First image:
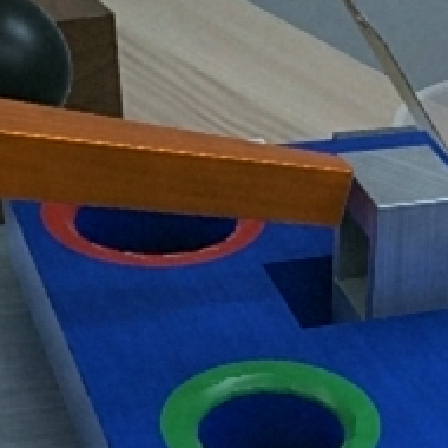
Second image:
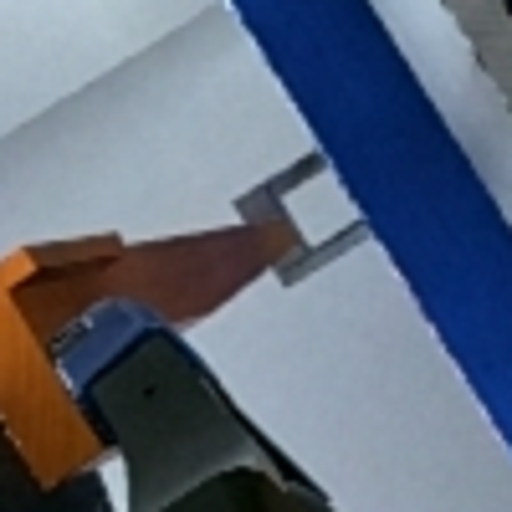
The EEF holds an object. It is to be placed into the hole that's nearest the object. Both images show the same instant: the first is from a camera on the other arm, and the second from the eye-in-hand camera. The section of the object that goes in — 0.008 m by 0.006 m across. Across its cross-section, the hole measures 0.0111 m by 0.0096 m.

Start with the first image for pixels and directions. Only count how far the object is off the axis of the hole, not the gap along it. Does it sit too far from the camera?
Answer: No.

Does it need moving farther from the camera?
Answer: Yes.

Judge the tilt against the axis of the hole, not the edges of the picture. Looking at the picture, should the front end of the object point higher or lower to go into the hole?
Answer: higher

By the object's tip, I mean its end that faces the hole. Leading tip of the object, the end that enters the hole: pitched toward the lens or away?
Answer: Away

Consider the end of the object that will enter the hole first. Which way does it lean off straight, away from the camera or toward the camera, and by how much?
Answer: Away from the camera, 12°

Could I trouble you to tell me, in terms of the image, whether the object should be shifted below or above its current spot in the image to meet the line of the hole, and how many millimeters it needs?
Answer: Below, 9.2 mm

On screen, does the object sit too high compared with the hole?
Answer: Yes
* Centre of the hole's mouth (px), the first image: (354, 261)
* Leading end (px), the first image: (342, 192)
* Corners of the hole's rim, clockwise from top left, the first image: (343, 206), (368, 240), (365, 315), (341, 280)
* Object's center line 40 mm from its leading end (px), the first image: (48, 161)
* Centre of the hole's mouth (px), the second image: (324, 204)
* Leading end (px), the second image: (273, 244)
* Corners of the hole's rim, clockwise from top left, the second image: (275, 196), (338, 157), (372, 212), (309, 251)
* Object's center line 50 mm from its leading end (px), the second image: (160, 268)
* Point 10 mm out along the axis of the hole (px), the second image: (323, 204)
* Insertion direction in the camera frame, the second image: [-0.02, 0.03, 1.00]
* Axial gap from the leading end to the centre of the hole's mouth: 1.8 mm
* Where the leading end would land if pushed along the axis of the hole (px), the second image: (273, 244)
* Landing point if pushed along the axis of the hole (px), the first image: (354, 190)
